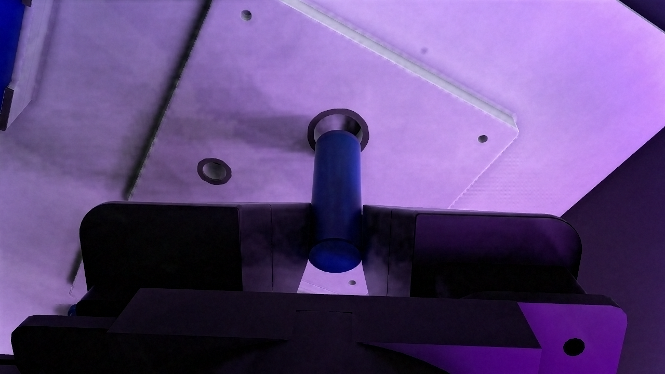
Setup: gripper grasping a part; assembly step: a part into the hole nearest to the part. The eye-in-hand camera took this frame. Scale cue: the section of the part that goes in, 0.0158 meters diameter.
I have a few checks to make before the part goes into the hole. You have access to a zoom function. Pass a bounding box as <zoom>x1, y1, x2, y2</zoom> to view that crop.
<zoom>230, 80, 420, 270</zoom>
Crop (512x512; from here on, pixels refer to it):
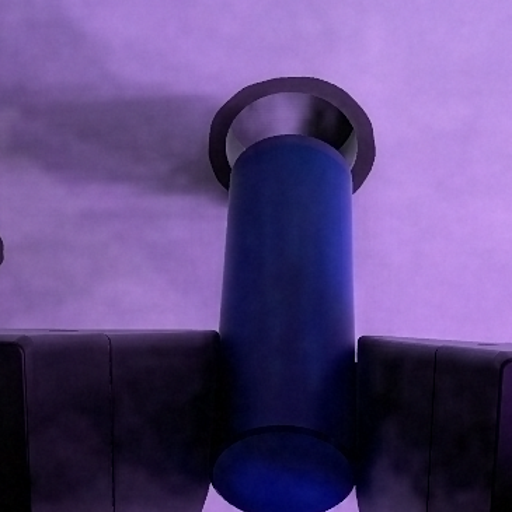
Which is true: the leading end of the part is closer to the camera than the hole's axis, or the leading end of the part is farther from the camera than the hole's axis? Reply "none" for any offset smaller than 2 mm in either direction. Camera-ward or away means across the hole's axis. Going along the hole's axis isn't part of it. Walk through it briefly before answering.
Leading end at [291, 179], hole at [291, 148]
Gap along the axis ≈ 3.2 mm
Pushed straight in, it lands at [291, 165]
Its miss has a component of 17.5 px farther from the camera
Scale that way ≈ 6.28 px/mm
Offset = 17.5 / 6.28 = 2.8 mm
So: Farther
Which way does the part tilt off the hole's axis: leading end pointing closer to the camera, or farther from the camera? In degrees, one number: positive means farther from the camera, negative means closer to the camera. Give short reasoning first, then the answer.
Leading end at [291, 179]
30 mm back along its center line: [287, 346]
If it were straight, that would be at [288, 334]
The difference has a component of 13.3 px farther from the camera
At about 6.46 px/mm, that's 13.3 / 6.46 = 2.1 mm
Its rear end leans asin(2.1 / 30) = 4° that way, so its leading end points closer to the camera
So: -4
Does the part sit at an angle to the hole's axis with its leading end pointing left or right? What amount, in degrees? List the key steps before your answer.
Leading end at [291, 179]
30 mm back along its center line: [287, 346]
If it were straight, that would be at [288, 334]
The difference has a component of 0.8 px left
At about 8.74 px/mm, that's 0.8 / 8.74 = 0.1 mm
Its rear end leans asin(0.1 / 30) = 0° that way
So: 0°
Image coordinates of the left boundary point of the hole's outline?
[225, 146]
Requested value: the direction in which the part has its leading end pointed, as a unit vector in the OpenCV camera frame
[0.02, -0.70, 0.72]
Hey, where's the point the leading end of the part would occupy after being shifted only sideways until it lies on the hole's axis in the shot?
[291, 162]
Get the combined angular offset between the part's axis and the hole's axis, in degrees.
4°
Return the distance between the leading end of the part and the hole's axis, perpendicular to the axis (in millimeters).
2.8 mm
